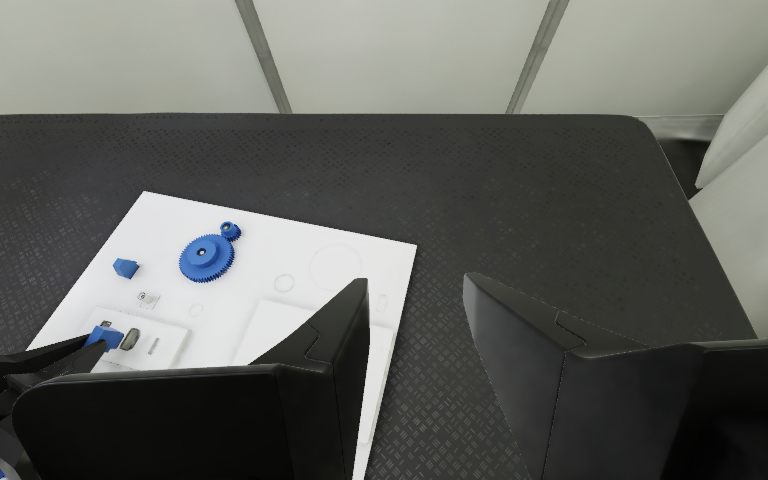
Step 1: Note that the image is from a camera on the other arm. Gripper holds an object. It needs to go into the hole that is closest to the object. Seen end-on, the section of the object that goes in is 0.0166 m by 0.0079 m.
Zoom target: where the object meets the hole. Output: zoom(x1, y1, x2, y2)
zoom(90, 290, 190, 390)
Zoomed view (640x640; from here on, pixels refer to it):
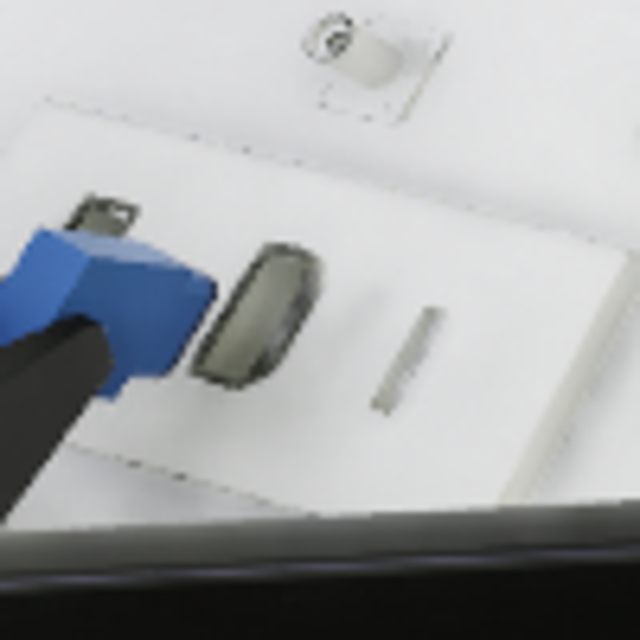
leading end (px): x=178, y=325
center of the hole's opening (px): x=262, y=316
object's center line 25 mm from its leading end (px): x=29, y=309
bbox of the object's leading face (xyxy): [134, 265, 217, 378]
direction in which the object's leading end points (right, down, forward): [0.19, 0.35, 0.92]
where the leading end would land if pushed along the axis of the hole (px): x=244, y=350
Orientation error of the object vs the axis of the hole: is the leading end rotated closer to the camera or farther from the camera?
closer
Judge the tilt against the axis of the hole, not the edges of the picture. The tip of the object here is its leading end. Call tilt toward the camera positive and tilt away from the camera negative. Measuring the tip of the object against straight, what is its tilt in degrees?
+5.8°
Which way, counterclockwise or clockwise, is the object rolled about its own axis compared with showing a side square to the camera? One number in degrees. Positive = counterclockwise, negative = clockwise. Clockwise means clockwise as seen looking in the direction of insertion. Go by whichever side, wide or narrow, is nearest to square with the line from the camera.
-16.8
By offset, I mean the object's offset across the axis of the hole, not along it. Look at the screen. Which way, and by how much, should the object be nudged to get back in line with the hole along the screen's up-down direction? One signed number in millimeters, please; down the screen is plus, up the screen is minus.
-5.5 mm
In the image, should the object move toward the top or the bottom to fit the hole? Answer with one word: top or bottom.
top
